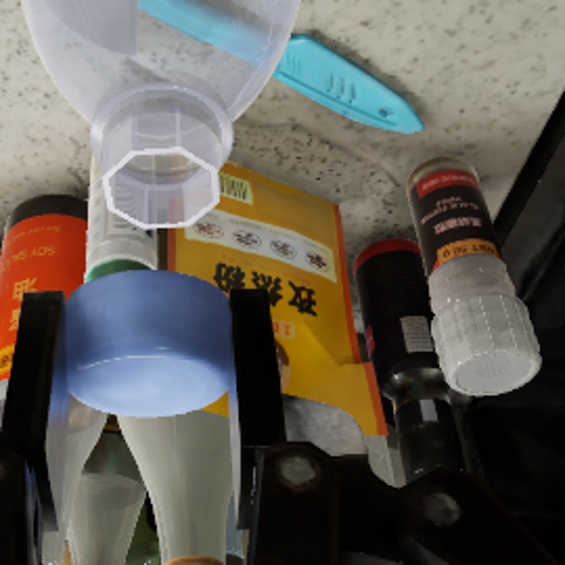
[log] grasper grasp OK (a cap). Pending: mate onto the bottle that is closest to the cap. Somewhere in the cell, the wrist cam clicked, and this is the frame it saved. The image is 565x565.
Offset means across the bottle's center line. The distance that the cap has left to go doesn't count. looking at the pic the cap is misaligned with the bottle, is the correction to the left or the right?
to the right
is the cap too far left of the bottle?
yes
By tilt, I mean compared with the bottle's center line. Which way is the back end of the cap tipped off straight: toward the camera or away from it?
The back end is tipped away from the camera.
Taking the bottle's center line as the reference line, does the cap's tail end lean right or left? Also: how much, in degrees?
0°
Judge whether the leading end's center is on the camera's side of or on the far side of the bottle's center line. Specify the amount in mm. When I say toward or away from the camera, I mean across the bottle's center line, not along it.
camera's side, 4 mm
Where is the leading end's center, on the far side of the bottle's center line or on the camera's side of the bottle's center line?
camera's side
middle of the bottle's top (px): [161, 190]
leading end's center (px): [147, 312]
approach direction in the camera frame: [-0.01, -0.76, 0.65]
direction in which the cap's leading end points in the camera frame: [-0.01, -0.84, 0.55]
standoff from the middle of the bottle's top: 36 mm
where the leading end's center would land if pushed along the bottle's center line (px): [148, 178]
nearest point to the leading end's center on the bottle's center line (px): [163, 323]
